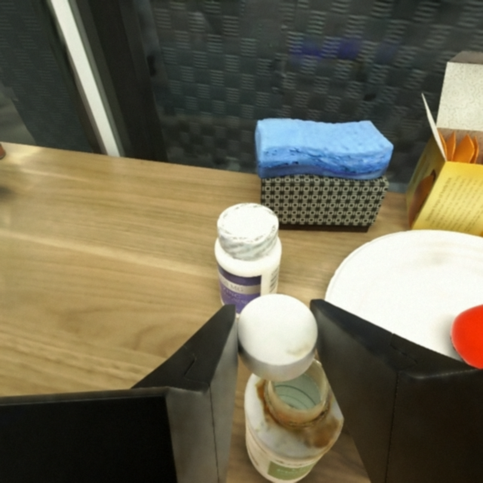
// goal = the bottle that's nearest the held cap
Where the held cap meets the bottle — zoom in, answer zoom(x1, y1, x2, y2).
zoom(200, 280, 370, 450)
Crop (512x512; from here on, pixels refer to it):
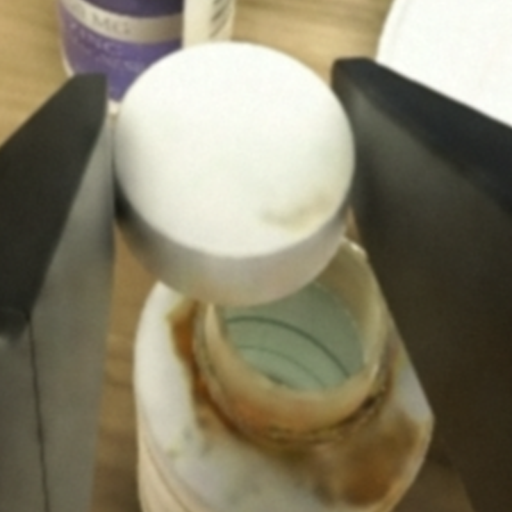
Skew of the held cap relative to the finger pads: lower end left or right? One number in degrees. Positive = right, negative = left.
1
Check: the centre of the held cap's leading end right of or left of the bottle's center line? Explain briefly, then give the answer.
Lower end at (228, 189), bottle at (300, 304)
Gap along the axis ≈ 18.1 mm
Pushed straight on, it lands at (220, 253)
Its miss has a component of 89.2 px left
Scale that way ≈ 8.07 px/mm
Offset = 89.2 / 8.07 = 11.1 mm
Answer: left
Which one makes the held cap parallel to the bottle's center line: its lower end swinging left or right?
left
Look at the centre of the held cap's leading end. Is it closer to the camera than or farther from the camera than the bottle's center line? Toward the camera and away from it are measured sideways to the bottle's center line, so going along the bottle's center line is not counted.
farther
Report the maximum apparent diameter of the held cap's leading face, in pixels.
238 px
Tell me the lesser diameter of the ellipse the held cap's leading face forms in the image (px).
215 px
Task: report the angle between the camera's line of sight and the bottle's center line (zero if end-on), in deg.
22 degrees
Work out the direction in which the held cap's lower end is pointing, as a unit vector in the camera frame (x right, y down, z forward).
[0.05, 0.75, 0.67]
